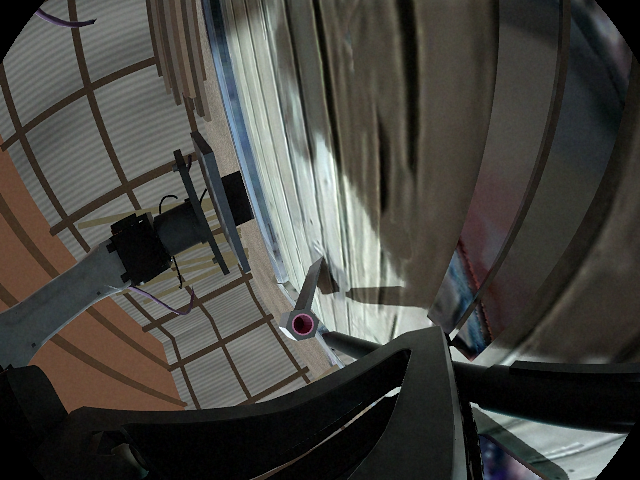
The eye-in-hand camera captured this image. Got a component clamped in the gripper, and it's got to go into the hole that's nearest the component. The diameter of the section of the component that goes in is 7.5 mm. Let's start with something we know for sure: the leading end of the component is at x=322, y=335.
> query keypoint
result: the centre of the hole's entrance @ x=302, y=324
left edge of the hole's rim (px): x=293, y=324
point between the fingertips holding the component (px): x=432, y=359
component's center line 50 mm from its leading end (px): x=377, y=355
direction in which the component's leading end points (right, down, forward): [-0.33, 0.21, 0.92]
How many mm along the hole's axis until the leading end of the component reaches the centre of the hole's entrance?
Can't tell exactly when looking along the axis: roughly 0 to 10 mm. A side view would help.
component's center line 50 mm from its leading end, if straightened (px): x=368, y=342
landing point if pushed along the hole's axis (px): x=321, y=334
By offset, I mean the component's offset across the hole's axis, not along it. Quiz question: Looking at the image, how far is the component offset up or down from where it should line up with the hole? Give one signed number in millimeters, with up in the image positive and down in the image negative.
-5.3 mm
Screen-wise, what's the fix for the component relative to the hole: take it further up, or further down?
Take it further up on the screen.
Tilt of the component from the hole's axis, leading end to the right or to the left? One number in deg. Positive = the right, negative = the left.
-4
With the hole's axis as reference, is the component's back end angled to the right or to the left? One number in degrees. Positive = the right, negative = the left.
+4
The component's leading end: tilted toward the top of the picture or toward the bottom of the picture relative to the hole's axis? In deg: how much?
up, 5°
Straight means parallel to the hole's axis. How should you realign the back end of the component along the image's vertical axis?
Tilt it up
